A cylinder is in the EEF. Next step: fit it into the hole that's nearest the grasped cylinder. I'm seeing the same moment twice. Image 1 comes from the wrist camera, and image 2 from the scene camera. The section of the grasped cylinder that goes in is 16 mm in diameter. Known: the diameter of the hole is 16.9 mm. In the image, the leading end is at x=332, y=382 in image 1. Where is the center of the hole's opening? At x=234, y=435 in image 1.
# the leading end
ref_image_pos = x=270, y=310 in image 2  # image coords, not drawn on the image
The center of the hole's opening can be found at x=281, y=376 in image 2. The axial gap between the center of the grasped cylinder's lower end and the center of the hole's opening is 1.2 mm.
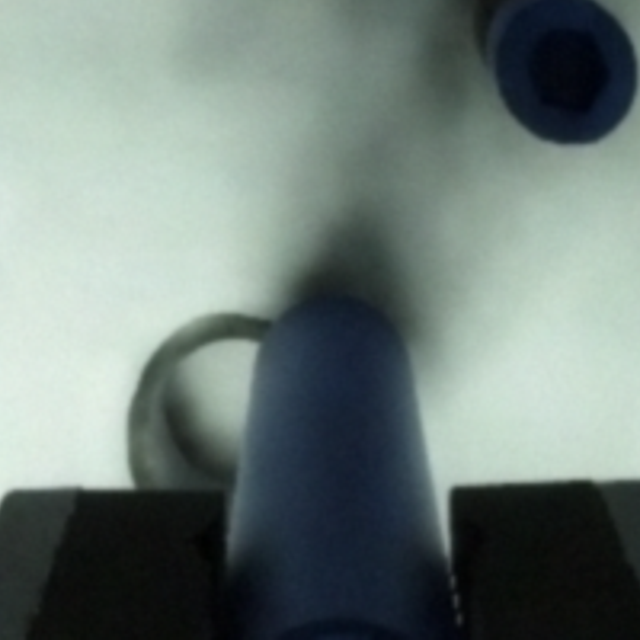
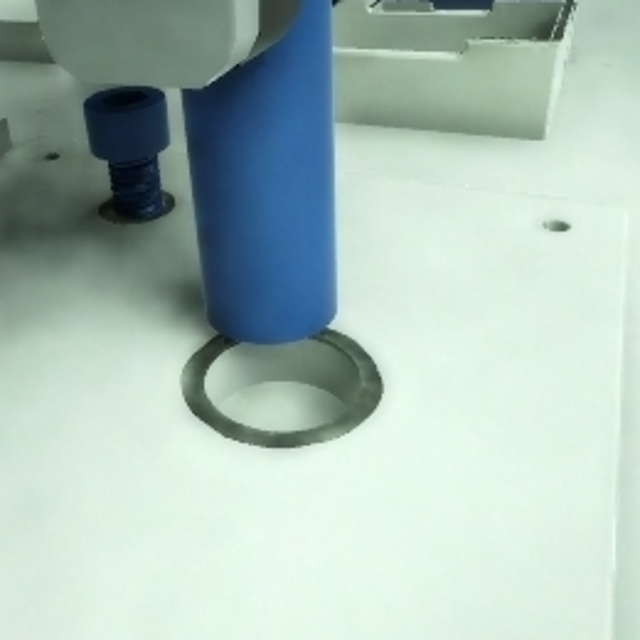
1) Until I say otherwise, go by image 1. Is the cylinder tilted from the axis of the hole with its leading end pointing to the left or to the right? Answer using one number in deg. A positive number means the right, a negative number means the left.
-1
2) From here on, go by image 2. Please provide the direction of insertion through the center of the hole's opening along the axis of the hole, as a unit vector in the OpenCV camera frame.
[0.09, 0.87, 0.49]
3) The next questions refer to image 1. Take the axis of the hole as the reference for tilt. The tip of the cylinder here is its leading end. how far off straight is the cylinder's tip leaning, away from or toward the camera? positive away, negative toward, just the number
+2°
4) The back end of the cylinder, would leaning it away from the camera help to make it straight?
Yes
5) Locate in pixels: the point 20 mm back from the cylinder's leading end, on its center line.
x=334, y=498
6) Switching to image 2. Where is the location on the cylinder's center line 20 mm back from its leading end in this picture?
x=261, y=156
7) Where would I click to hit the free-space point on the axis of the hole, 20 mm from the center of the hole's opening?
x=276, y=214
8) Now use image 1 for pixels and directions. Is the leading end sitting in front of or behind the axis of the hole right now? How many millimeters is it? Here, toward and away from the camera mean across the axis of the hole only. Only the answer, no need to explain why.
6.6 mm in front
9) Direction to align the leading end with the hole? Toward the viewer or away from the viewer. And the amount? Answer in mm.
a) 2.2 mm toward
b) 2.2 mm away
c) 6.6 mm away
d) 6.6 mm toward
c
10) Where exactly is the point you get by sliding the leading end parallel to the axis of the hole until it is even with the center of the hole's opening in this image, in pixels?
x=332, y=376
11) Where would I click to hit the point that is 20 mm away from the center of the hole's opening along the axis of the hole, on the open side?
x=206, y=574
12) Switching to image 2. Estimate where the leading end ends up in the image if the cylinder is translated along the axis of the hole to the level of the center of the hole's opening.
x=271, y=318
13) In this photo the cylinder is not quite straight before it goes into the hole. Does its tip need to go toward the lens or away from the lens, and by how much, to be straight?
Away from the lens, 2°
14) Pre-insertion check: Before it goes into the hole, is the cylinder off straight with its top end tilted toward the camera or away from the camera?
Its top end is tilted 2° away from the camera.
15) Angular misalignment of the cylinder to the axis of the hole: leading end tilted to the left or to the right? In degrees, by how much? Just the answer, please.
1° right
